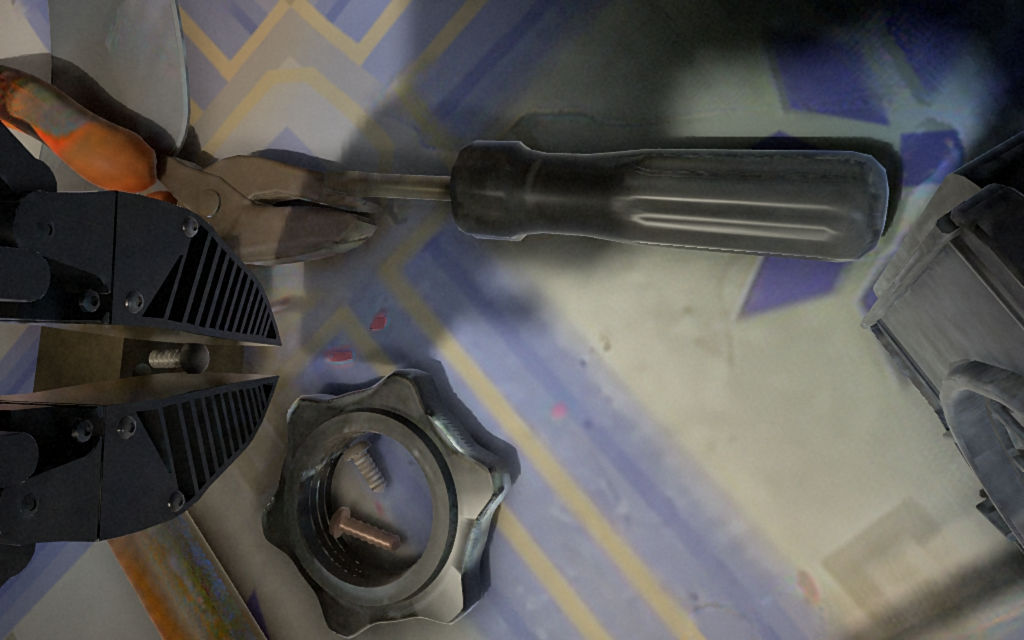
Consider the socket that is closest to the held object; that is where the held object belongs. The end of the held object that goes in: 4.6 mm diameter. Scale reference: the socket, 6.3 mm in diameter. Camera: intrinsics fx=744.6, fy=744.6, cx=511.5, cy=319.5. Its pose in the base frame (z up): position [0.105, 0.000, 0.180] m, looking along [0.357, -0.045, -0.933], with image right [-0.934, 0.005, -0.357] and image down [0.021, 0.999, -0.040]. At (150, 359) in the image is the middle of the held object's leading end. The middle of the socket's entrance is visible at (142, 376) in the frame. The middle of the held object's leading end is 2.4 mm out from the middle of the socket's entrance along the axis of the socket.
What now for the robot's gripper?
Shift the held object 4.2 mm toward the bottom of the picture. Then push it straight in.
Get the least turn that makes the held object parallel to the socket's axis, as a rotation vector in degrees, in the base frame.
[0, 0, -1]
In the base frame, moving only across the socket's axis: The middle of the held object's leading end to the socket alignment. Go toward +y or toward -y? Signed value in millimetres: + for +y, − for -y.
4.2
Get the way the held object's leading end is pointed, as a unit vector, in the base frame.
[1.00, 0.02, 0.01]
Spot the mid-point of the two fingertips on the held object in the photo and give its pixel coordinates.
(226, 358)
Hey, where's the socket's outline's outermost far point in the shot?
(152, 376)
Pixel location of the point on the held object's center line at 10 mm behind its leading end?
(181, 358)
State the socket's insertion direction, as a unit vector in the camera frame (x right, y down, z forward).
[-0.93, 0.02, 0.36]
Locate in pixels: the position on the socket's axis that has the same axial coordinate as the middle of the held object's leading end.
(149, 376)
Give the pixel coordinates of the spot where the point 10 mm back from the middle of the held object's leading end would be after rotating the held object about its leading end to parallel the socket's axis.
(181, 359)
